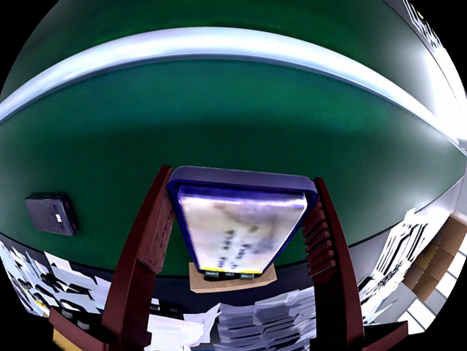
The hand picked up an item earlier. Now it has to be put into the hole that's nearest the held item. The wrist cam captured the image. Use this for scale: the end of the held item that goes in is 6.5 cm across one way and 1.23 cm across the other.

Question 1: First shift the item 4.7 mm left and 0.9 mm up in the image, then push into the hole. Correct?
Not yet. That move goes the wrong way. Swing the item's rear end 4.3 degrees down in the image, pivoting on its leading end. Turn it 11.1 degrees counterclockwise, as seen from its rear end. Move the item 4.7 mm right and 0.9 mm up in the image. Then slide it straight in.
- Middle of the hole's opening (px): (233, 273)
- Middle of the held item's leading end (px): (229, 273)
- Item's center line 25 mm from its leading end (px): (230, 267)
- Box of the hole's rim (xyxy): [201, 263, 264, 281]
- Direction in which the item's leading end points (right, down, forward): [-0.07, 0.74, 0.67]
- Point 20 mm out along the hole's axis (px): (235, 269)
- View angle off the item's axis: 14.8 degrees
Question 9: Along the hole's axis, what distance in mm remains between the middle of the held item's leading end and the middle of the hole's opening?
Can't tell exactly when looking along the axis: probably 0 to 3 mm. A look from the side would settle it.
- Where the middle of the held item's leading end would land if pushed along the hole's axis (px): (229, 273)
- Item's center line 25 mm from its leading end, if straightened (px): (230, 269)
